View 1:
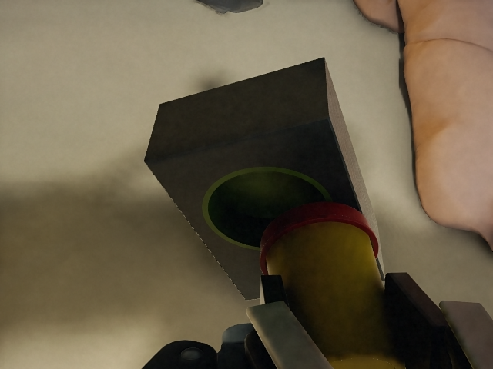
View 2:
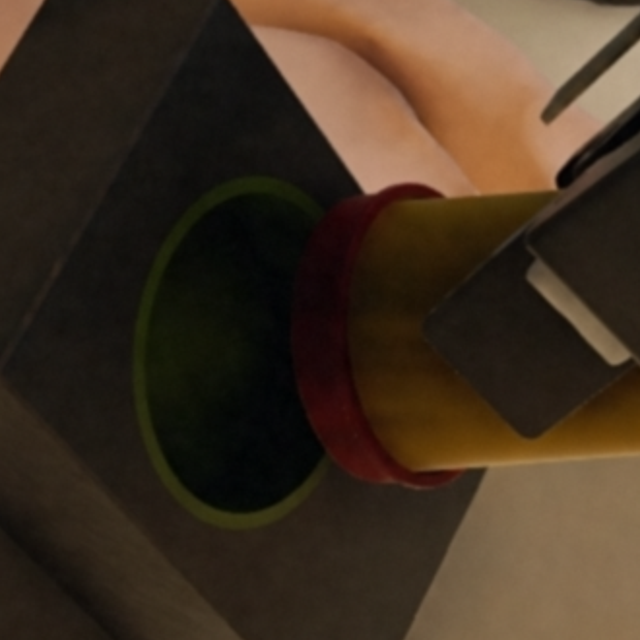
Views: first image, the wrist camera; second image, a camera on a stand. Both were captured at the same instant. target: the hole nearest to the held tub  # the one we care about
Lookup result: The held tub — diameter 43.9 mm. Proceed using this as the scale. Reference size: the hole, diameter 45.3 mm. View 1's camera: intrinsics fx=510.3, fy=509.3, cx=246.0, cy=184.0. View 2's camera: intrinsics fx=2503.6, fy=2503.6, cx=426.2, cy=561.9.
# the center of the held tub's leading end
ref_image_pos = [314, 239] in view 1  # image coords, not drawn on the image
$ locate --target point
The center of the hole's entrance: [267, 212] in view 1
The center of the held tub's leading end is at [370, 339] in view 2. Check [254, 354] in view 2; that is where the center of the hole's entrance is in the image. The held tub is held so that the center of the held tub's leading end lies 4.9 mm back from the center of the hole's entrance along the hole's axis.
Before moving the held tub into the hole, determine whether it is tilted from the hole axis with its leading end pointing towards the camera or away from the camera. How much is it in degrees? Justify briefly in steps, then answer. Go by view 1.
Leading end at [314, 239]
50 mm back along its center line: [342, 361]
If it were straight, that would be at [319, 366]
The difference has a component of 4.4 px towards the camera
At about 1.35 px/mm, that's 4.4 / 1.35 = 3.3 mm
Its back end leans asin(3.3 / 50) = 4° that way, so its leading end points away from the camera
Answer: Away, 4 deg
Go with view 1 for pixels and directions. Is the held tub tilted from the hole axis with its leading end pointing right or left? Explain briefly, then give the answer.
Leading end at [314, 239]
50 mm back along its center line: [342, 361]
If it were straight, that would be at [319, 366]
The difference has a component of 22.7 px right
At about 3.23 px/mm, that's 22.7 / 3.23 = 7.0 mm
Its back end leans asin(7.0 / 50) = 8° that way, so its leading end points left
Answer: Left
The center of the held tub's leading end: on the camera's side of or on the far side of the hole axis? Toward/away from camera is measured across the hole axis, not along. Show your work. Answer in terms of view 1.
View 1: leading end at [314, 239], hole at [267, 212]
View 2: leading end at [370, 339], hole at [254, 354]
Let g be the gap along the axis, d the offset away from view 1's camera, and s the offset to the right in view 1
s ≈ 17.9 mm
In view 1 it looks 9.3 mm out along the axis: 0.77 g + 0.63 d - 0.04 s = 9.3
In view 2 it looks -3.8 mm across the axis (down is positive): 0.77 d - 0.63 s = -3.8
Solving: g = 5.1 mm, d = 9.7 mm
Answer: Far side
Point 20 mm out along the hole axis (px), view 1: [265, 256]
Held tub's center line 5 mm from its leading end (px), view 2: [398, 337]
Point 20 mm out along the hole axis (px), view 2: [366, 365]
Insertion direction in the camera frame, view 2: [-0.80, -0.13, 0.58]
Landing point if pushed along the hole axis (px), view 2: [343, 337]
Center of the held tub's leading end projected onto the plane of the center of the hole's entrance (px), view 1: [314, 228]
